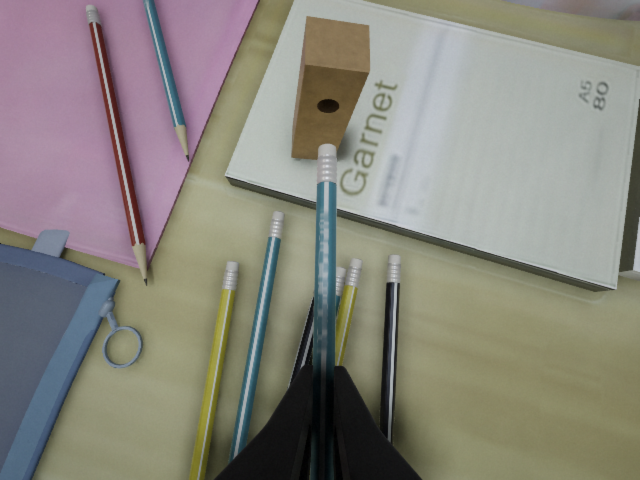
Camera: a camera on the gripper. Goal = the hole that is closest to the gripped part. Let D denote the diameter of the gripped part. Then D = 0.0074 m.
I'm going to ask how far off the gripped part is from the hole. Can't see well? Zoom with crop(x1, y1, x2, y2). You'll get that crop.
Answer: crop(220, 40, 450, 270)
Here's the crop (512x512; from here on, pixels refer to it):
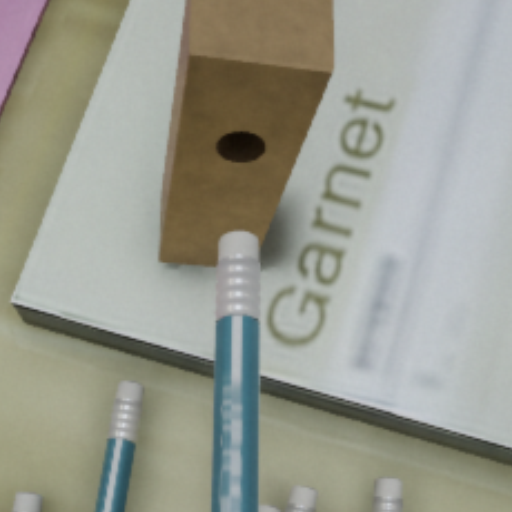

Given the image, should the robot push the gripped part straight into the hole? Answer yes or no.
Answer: No. Move the gripped part 6.6 mm away from the viewer. Then slide it straight in.

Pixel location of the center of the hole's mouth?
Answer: [240, 147]

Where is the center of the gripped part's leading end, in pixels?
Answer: [239, 238]

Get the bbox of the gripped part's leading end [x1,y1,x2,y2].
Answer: [219, 227, 259, 248]

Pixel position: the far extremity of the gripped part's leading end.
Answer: [238, 248]

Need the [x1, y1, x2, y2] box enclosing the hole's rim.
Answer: [216, 131, 265, 162]

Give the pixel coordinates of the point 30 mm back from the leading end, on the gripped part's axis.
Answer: [236, 411]

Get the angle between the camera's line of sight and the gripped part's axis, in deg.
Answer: 60°

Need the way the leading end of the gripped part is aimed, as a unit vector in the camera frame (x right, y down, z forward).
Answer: [0.02, -0.97, 0.24]

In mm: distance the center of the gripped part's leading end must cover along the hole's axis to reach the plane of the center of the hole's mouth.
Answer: 21.8 mm

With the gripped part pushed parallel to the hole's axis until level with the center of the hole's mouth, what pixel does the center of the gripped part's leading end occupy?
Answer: [240, 123]
